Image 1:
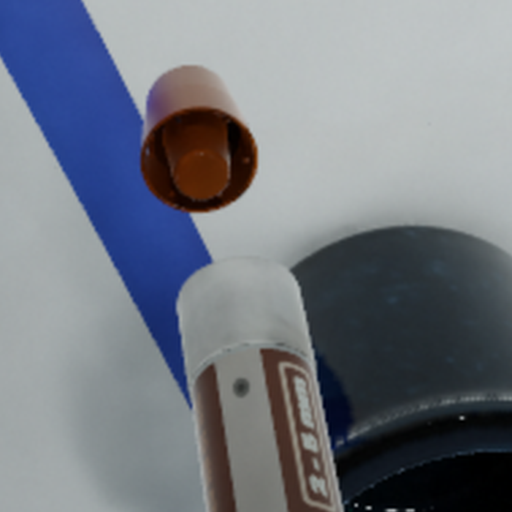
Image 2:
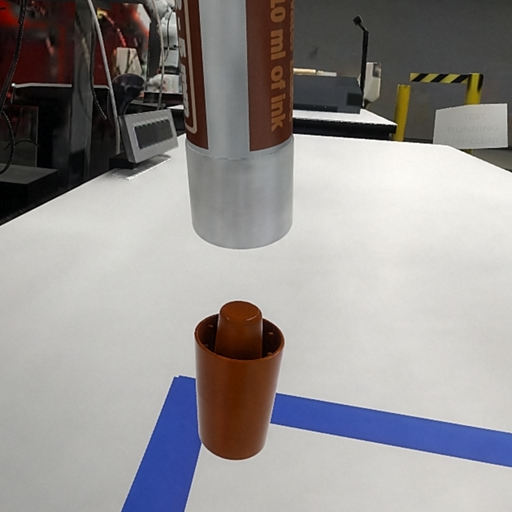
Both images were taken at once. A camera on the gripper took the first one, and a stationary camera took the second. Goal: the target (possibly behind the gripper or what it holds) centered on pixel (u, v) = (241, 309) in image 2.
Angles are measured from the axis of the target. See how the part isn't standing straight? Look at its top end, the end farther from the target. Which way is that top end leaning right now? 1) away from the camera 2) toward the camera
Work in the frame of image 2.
2
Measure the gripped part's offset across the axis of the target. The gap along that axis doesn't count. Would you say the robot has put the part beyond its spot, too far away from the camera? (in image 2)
No
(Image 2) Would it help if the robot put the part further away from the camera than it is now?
Yes
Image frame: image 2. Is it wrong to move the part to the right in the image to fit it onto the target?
No
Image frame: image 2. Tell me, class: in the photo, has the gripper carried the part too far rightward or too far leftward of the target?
It has carried it too far leftward.
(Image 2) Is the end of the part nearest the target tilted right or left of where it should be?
right
